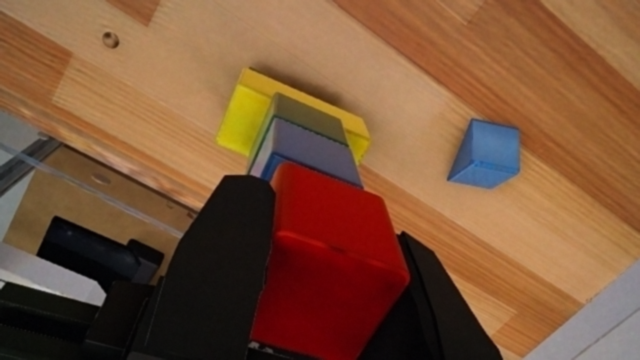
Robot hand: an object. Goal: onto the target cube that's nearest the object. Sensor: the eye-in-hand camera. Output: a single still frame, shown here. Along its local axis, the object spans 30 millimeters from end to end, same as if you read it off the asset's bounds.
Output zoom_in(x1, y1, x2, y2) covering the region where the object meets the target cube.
zoom_in(190, 40, 470, 320)
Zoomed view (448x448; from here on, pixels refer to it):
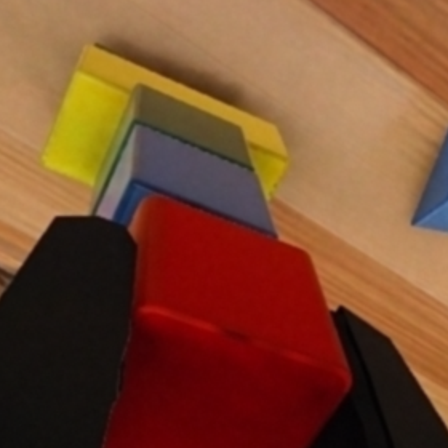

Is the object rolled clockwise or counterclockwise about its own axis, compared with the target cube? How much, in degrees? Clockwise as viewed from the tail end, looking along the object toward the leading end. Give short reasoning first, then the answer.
Across its leading end, its midline runs from (111, 263) to (277, 321)
Matched to the target cube, that would run from (111, 262) to (276, 322)
So it's rolled about 1° counterclockwise
Final answer: 1° counterclockwise

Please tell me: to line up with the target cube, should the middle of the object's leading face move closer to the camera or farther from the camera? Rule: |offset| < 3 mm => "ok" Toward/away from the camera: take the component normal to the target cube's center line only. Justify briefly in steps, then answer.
Leading end at (196, 293), target cube at (174, 274)
Gap along the axis ≈ 12.7 mm
Pushed straight on, it lands at (193, 255)
Its miss has a component of 18.0 px closer to the camera
Scale that way ≈ 4.81 px/mm
Offset = 18.0 / 4.81 = 3.7 mm
Final answer: Farther

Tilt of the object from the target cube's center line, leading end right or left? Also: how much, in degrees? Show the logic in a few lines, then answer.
Leading end at (196, 293)
20 mm back along its center line: (201, 373)
If it were straight, that would be at (202, 371)
The difference has a component of 1.2 px left
At about 7.25 px/mm, that's 1.2 / 7.25 = 0.2 mm
Its tail end leans asin(0.2 / 20) = 1° that way, so its leading end points right
Final answer: 1° right

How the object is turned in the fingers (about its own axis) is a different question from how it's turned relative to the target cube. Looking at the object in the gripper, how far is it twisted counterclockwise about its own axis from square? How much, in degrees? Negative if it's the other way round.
1

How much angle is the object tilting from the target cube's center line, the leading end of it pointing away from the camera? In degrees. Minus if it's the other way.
-1

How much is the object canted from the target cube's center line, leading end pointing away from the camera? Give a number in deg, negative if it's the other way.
-1

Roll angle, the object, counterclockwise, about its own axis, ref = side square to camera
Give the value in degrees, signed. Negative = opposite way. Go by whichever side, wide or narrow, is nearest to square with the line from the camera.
-27

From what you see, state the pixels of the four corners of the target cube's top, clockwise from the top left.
(130, 177), (282, 237), (213, 358), (70, 309)

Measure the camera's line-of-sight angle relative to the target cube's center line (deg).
31

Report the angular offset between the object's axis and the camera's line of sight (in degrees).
34

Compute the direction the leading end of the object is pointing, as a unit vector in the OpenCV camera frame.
[-0.05, -0.47, 0.88]
